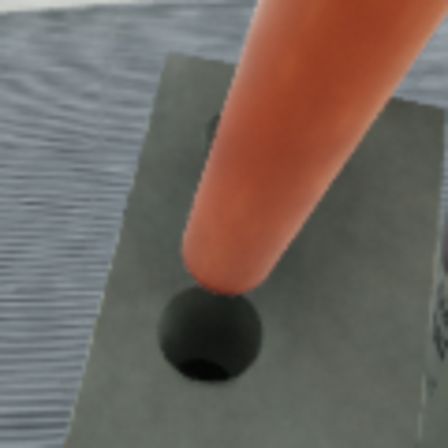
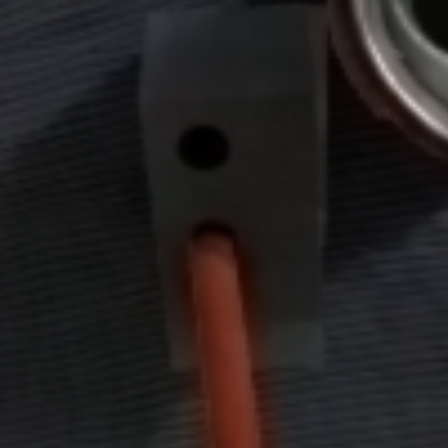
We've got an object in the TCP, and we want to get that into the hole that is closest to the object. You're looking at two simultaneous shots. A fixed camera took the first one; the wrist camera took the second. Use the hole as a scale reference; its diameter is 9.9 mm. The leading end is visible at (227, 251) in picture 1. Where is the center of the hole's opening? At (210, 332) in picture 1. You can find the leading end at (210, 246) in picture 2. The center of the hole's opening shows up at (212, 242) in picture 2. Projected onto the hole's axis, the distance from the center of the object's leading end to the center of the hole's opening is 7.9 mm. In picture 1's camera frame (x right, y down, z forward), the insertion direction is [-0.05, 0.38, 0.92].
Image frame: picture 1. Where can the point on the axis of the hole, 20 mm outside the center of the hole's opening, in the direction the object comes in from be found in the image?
(230, 227)
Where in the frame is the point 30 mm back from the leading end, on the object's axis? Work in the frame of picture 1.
(303, 96)
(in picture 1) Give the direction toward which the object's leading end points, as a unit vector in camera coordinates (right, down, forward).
[-0.10, 0.21, 0.97]
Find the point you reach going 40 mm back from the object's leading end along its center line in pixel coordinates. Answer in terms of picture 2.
(231, 406)
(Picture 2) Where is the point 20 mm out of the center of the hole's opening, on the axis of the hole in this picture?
(211, 302)
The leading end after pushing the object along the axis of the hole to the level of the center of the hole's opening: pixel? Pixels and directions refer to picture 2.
(210, 223)
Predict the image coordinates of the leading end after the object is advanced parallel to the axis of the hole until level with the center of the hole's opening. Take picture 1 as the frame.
(219, 290)
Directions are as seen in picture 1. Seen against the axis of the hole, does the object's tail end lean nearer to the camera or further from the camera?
nearer
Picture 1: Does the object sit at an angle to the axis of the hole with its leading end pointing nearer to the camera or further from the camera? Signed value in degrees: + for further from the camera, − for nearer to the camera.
10
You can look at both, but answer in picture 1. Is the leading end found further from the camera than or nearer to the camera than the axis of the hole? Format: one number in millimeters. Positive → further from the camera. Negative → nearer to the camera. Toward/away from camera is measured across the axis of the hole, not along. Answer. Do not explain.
4.4
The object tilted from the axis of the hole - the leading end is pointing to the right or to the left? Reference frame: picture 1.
left
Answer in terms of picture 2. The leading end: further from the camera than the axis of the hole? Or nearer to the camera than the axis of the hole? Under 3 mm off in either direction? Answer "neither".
nearer
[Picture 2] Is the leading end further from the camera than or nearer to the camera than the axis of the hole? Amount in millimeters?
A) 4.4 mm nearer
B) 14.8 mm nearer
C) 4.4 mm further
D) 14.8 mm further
A
